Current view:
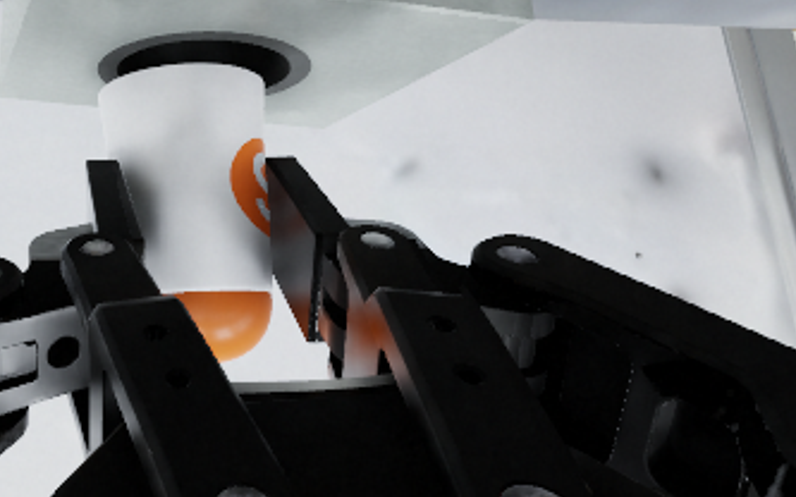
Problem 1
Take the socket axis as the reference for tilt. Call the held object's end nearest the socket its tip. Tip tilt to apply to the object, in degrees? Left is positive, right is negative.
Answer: -4°

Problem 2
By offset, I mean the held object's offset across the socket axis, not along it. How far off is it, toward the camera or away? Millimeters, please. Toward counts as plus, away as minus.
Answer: -3.1 mm

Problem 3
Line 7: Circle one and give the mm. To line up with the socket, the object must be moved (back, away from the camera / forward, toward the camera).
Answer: Forward, toward the camera, 3.1 mm

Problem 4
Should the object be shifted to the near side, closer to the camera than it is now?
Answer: Yes

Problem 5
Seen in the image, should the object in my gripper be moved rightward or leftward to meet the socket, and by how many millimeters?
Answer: Rightward, 4.9 mm

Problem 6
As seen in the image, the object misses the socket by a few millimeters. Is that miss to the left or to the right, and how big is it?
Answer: To the left, 4.9 mm
